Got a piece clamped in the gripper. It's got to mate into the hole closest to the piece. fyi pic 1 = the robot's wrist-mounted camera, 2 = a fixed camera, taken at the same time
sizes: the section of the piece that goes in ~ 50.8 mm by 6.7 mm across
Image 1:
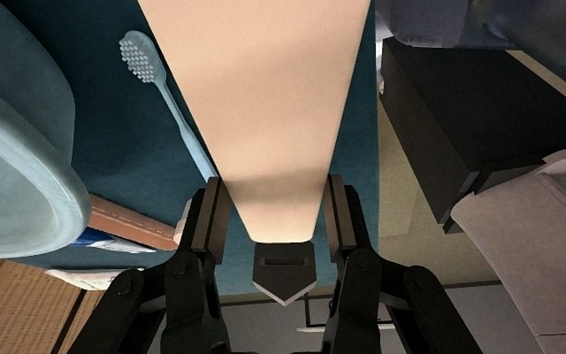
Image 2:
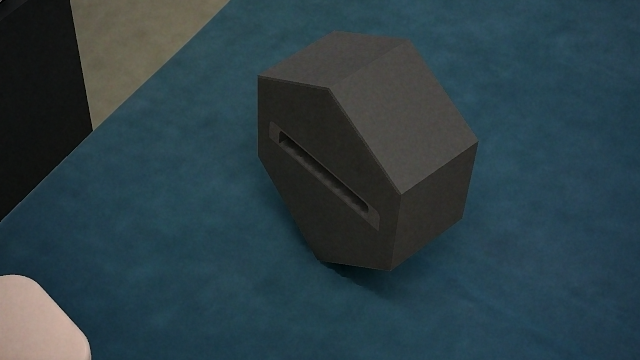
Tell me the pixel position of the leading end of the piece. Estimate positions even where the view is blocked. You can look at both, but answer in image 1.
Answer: [281, 239]
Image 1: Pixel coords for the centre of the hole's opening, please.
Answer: [284, 261]
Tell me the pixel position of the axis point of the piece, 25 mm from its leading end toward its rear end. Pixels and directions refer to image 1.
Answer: [280, 229]
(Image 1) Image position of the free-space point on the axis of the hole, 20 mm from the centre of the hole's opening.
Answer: [284, 256]
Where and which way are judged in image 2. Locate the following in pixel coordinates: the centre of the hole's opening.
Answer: [322, 173]
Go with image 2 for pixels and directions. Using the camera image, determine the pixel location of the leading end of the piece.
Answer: [62, 312]
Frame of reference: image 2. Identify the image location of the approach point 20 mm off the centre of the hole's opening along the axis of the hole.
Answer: [284, 198]
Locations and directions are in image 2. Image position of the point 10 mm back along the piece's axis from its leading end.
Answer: [36, 327]
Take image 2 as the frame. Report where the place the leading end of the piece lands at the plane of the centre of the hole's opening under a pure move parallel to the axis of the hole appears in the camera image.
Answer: [323, 144]
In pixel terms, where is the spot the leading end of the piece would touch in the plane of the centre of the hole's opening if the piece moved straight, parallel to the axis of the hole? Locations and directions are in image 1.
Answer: [284, 274]
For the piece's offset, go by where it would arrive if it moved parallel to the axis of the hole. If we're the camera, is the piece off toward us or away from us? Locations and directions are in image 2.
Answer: toward us
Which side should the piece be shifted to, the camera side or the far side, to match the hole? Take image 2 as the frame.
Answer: The far side, 13.9 mm.
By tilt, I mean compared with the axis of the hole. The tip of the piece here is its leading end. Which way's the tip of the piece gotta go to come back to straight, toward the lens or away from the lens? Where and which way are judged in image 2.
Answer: Toward
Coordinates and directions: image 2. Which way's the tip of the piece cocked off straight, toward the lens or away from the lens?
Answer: Away
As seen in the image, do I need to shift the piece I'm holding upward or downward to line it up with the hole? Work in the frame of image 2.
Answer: downward
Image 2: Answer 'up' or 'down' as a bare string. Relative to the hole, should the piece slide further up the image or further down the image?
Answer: down
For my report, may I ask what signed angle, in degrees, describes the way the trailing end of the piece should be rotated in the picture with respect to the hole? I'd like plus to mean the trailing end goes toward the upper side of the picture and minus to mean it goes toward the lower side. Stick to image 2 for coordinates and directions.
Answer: -2°
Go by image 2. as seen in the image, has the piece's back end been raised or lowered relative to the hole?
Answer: it's been raised.
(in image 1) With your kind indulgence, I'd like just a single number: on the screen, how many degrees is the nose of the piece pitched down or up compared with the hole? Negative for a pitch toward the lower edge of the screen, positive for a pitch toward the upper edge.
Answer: +4°
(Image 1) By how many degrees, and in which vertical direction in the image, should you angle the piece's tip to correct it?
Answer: 4° down
